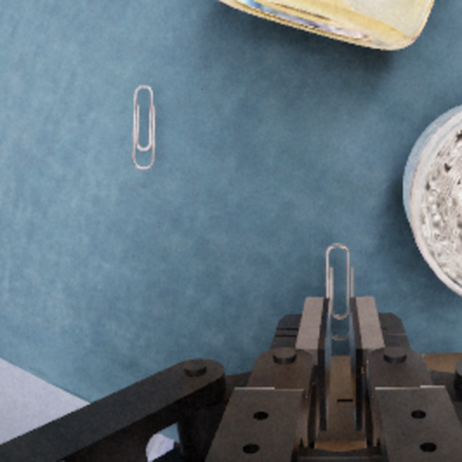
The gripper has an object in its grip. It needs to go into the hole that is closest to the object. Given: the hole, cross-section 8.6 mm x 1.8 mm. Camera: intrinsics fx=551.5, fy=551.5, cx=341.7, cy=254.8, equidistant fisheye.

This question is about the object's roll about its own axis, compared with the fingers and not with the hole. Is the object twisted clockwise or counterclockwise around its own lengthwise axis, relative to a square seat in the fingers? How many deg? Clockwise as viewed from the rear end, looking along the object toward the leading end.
Hard to tell from this view: probably between 10° clockwise and 20° counterclockwise. I'd look again from closer, or from another side.

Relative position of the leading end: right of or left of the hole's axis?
Left

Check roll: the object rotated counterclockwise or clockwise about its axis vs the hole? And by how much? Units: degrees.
Unclear from this view: somewhere between 21° clockwise and 10° counterclockwise. A closer look or another angle would help.

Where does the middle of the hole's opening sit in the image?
(349, 400)

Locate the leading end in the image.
(340, 339)

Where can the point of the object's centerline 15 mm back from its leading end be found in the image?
(339, 290)

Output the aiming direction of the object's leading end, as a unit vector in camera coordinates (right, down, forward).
[0.01, 0.98, 0.20]

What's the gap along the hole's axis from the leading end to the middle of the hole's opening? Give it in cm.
2.0 cm

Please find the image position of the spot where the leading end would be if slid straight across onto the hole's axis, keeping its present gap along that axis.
(349, 340)

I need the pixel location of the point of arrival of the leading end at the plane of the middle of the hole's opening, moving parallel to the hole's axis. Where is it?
(341, 399)
